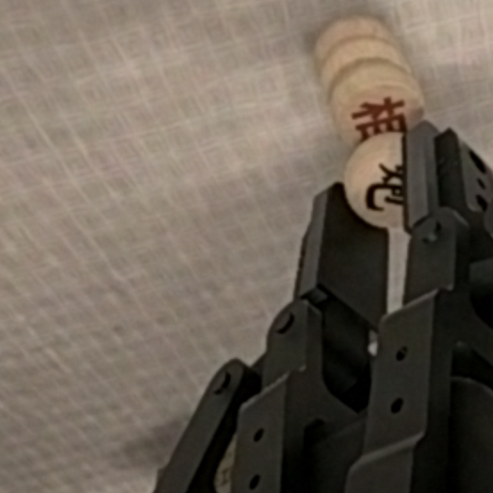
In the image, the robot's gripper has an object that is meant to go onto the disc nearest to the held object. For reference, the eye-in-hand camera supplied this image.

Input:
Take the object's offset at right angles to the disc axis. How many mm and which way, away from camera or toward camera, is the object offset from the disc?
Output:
12 mm away from the camera.
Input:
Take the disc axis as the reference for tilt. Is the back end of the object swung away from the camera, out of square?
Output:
No
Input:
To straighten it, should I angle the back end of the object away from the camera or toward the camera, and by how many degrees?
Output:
Away from the camera, 12.5 degrees
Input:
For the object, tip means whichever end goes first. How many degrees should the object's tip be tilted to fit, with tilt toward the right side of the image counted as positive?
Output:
-11.9°
